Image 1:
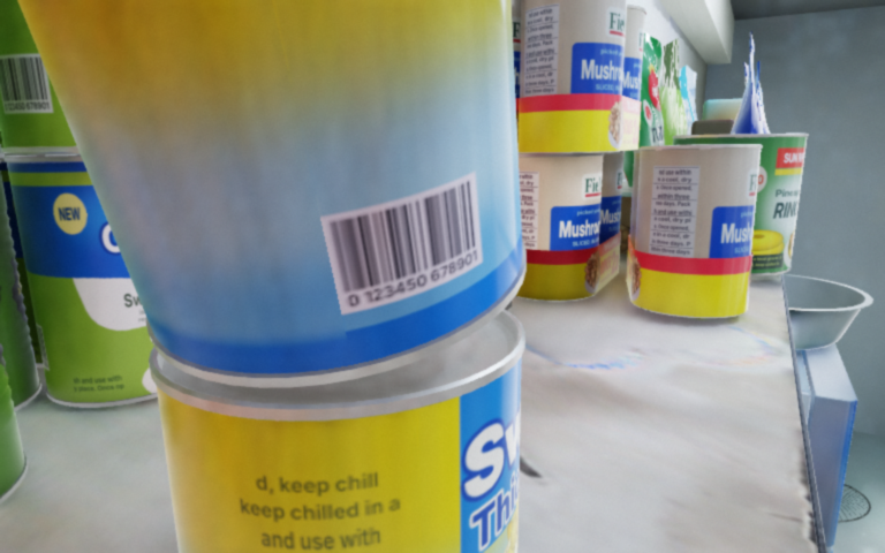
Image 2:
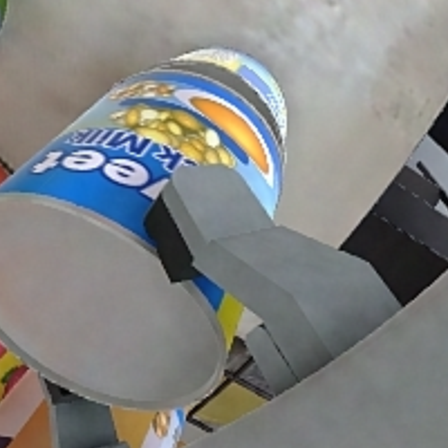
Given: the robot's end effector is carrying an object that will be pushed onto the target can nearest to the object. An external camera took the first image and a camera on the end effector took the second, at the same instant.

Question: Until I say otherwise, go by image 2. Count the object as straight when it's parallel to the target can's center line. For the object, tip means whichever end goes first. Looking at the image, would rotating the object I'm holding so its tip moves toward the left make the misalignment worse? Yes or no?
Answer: No
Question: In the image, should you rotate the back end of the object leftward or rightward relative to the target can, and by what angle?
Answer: Rightward, 6°
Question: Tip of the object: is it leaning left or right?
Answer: Right.
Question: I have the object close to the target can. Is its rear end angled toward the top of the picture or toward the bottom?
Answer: Bottom
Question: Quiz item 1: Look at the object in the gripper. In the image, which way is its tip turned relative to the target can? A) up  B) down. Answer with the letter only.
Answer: A
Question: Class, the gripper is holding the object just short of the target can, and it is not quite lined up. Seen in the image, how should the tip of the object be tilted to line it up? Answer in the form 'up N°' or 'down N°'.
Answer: down 14°
